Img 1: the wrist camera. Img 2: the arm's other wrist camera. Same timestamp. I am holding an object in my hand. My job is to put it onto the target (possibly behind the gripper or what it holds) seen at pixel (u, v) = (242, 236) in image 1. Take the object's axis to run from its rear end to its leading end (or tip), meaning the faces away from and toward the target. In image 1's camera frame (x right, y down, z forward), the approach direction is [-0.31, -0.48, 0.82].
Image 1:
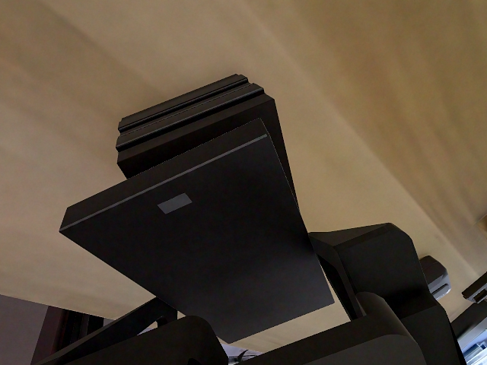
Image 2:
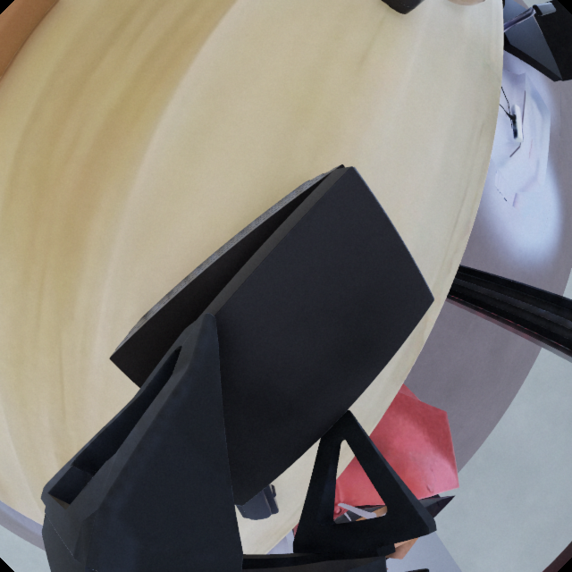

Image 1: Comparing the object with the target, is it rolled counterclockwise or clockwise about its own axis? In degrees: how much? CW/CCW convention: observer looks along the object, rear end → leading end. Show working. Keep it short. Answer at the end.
Across its leading end, its midline runs from (171, 286) to (305, 229)
Matched to the target, that would run from (166, 282) to (306, 235)
So it's rolled about 8° counterclockwise
Answer: 8° counterclockwise
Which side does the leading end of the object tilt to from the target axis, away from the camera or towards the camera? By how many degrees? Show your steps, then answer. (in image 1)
Leading end at (236, 258)
10 mm back along its center line: (239, 273)
If it were straight, that would be at (241, 271)
The difference has a component of 1.7 px away from the camera
At about 1.17 px/mm, that's 1.7 / 1.17 = 1.5 mm
Its rear end leans asin(1.5 / 10) = 9° that way, so its leading end points towards the camera
Answer: 9° towards
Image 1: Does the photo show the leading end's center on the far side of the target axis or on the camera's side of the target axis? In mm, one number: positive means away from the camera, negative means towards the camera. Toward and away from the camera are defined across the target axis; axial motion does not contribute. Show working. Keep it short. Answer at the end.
Image 1: leading end at (236, 258), target at (242, 236)
Image 2: leading end at (274, 370), target at (268, 329)
Let g be the gap along the axis, d the offset away from image 1's camera, and s the offset to the right in image 1
s ≈ -8.9 mm
In image 1 it looks 10.3 mm out along the axis: 0.7 g + 0.72 d + 0.02 s = 10.3
In image 2 it looks -3.3 mm across the axis (right is positive): 0.93 d - 0.37 s = -3.3
Solving: g = 22.3 mm, d = -7.1 mm
Answer: -7.1
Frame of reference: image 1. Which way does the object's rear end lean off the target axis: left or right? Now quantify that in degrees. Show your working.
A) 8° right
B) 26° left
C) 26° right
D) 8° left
Leading end at (236, 258)
10 mm back along its center line: (239, 273)
If it were straight, that would be at (241, 271)
The difference has a component of 2.5 px left
At about 1.77 px/mm, that's 2.5 / 1.77 = 1.4 mm
Its rear end leans asin(1.4 / 10) = 8° that way, so its leading end points right
Answer: D
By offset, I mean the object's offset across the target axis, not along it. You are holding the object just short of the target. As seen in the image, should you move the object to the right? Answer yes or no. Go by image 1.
Yes
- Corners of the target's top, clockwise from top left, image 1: (114, 162), (275, 97), (316, 279), (221, 325)
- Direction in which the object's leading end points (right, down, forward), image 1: [-0.21, -0.64, 0.73]
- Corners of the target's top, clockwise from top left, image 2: (107, 358), (343, 162), (419, 292), (214, 447)
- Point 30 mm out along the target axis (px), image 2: (277, 357)
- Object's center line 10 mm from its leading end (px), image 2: (282, 382)
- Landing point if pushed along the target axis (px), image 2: (268, 348)
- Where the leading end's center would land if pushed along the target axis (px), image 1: (226, 234)
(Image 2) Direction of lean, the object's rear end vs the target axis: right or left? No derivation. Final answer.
Right
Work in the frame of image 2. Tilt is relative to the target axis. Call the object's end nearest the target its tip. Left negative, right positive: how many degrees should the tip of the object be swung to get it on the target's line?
11°
